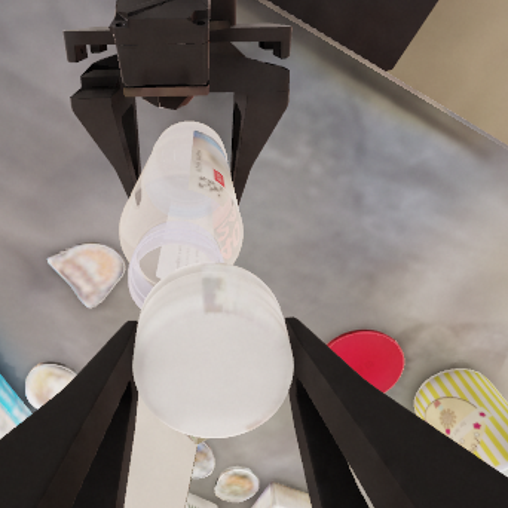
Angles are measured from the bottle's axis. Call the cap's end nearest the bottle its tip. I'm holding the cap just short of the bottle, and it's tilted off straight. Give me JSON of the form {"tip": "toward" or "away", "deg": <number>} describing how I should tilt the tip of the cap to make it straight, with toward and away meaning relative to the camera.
{"tip": "toward", "deg": 5.3}
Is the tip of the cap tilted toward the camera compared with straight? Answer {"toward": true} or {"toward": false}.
{"toward": false}
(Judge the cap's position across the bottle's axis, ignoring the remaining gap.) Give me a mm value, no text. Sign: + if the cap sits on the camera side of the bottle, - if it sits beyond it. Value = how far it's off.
4
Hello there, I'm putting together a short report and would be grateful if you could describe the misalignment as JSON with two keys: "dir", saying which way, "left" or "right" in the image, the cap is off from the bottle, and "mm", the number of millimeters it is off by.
{"dir": "right", "mm": 12}
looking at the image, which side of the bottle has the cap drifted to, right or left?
right
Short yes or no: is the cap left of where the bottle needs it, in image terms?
No
